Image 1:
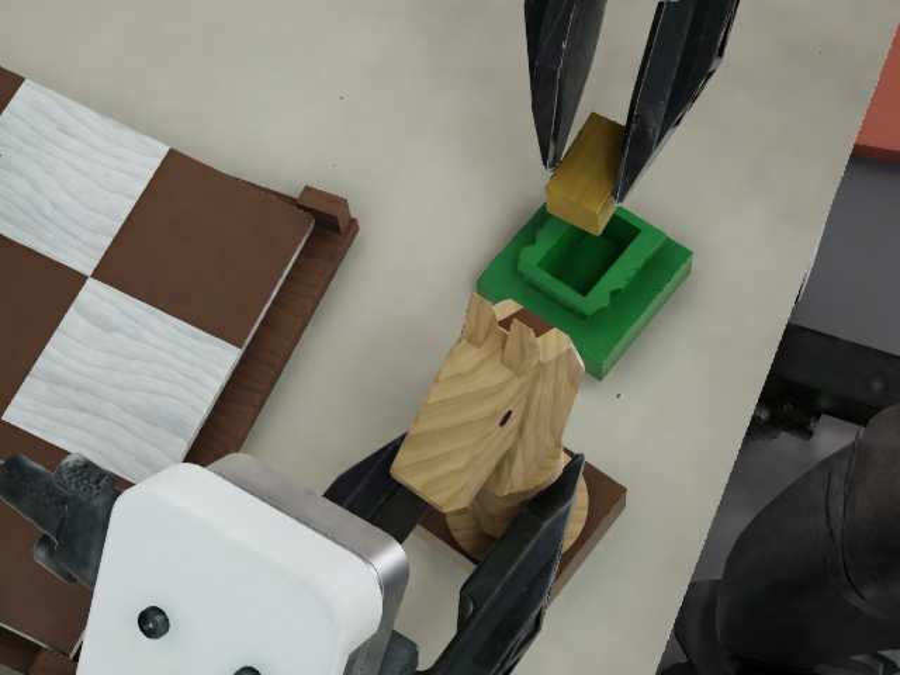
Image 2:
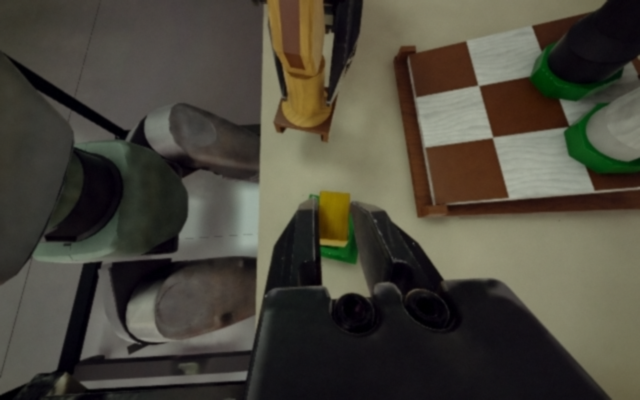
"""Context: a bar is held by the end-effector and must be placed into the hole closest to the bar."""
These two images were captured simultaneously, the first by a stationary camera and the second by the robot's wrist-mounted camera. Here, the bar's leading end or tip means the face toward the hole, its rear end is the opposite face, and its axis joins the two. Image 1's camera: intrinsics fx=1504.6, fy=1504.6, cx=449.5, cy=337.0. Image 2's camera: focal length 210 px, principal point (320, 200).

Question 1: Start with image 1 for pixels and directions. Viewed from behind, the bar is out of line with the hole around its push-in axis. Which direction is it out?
Counterclockwise

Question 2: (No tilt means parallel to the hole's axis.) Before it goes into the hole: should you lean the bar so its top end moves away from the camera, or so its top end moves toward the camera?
away

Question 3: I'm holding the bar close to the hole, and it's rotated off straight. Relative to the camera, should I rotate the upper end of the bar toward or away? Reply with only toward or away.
away

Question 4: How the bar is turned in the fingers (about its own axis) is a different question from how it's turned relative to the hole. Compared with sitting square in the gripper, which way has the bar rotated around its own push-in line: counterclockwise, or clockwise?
It has rotated clockwise, by 8 degrees.

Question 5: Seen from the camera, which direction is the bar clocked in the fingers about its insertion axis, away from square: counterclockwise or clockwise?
clockwise

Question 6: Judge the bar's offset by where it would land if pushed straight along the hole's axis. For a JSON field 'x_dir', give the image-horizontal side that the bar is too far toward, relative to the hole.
right
